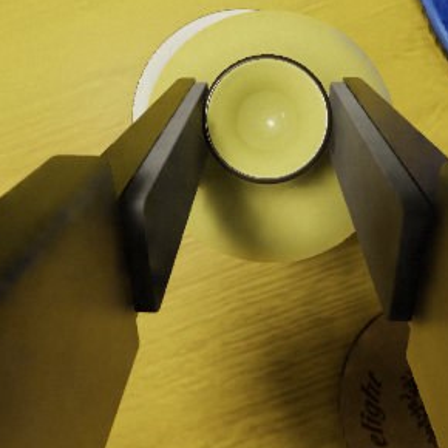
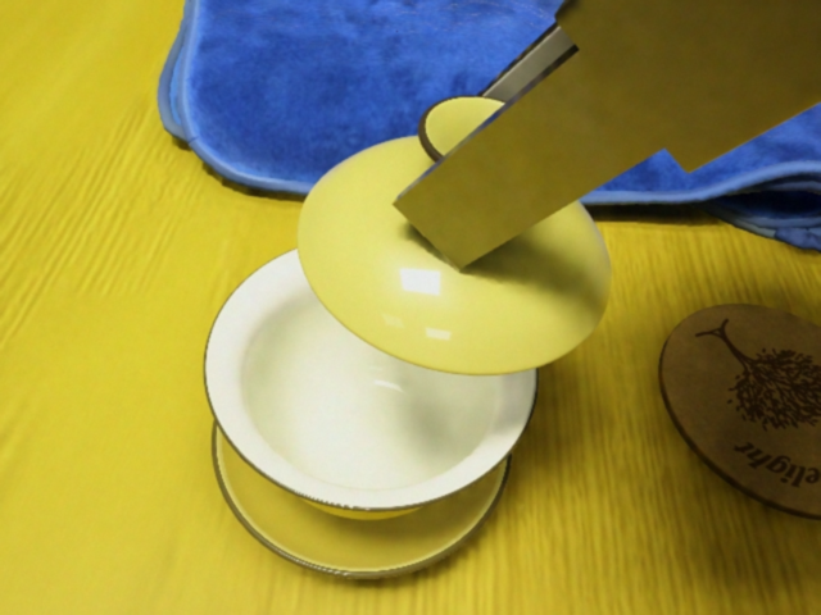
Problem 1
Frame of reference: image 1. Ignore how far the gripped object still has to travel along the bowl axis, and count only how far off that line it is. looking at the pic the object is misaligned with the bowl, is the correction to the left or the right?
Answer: to the left

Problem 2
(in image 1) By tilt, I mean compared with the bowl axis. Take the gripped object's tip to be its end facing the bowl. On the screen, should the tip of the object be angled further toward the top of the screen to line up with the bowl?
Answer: No

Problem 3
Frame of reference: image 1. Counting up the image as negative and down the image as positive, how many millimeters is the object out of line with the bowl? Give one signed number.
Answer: +13.4 mm

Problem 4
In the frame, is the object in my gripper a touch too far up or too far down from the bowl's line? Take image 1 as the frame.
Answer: down

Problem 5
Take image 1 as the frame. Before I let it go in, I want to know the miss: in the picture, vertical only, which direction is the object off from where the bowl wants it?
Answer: Down
